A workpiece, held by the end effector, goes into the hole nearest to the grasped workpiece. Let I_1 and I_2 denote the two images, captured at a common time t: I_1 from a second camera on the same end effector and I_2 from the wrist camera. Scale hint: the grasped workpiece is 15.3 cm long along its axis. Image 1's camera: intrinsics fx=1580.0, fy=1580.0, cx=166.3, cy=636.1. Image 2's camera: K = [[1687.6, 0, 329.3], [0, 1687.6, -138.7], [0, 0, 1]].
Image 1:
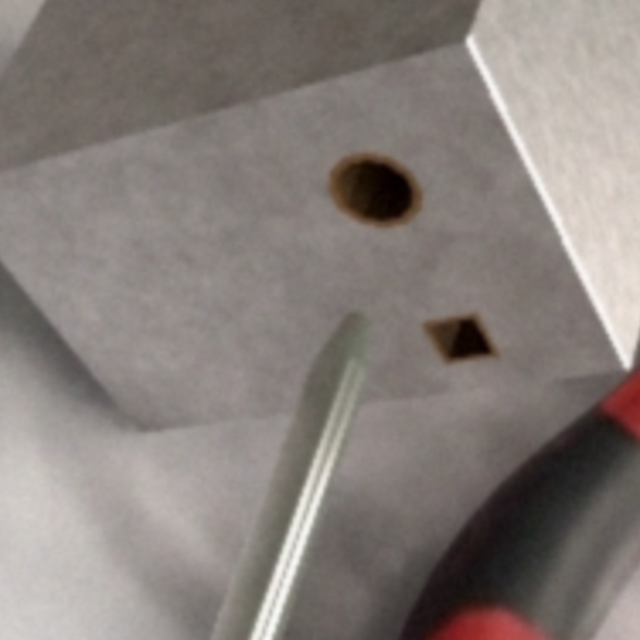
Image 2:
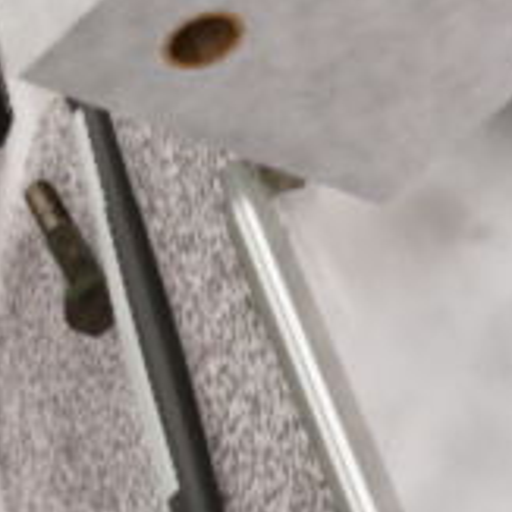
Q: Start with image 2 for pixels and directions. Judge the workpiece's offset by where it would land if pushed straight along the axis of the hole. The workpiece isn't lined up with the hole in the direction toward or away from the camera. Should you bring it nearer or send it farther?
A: Farther

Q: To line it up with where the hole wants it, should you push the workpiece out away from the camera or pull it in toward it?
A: Push out

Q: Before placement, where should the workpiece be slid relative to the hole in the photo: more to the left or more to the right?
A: It should be slid more to the right.
